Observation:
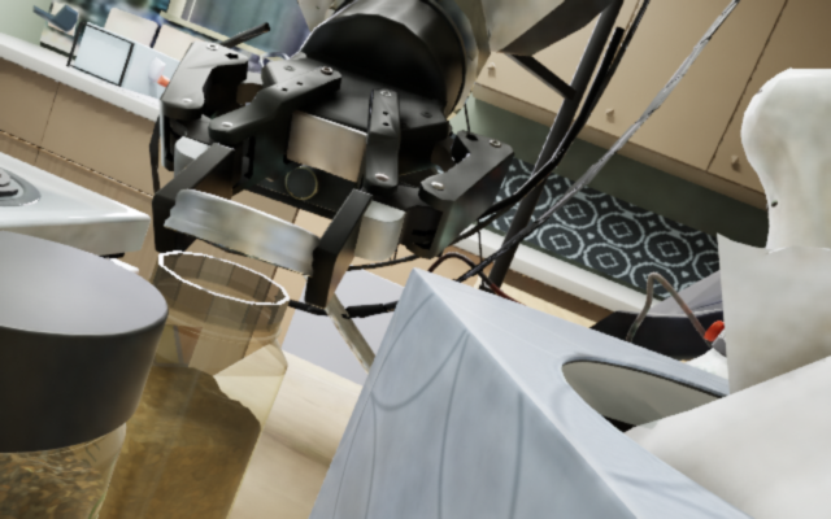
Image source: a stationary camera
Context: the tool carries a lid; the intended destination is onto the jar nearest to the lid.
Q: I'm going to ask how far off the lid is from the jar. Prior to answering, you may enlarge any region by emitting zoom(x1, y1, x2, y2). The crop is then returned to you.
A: zoom(120, 150, 420, 450)
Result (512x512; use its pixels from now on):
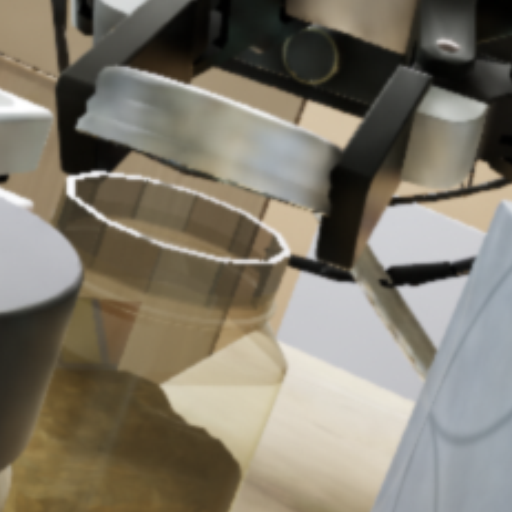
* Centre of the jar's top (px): (181, 216)
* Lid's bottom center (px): (207, 175)
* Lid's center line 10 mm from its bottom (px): (227, 120)
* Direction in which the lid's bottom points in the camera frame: [-0.32, 0.94, -0.10]
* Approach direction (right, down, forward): [-0.37, 0.92, 0.14]
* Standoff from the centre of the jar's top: 0.77 cm
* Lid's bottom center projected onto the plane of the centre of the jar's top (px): (192, 217)
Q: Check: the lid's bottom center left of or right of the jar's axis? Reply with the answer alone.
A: Right
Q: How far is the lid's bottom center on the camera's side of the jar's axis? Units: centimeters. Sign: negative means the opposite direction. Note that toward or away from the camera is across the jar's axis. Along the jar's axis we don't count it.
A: -0.14
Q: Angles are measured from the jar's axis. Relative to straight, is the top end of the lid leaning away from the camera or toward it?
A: It leans 14 degrees away from the camera.
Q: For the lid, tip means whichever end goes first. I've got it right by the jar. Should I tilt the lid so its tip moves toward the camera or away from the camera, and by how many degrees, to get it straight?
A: Tip away from the camera, 14°
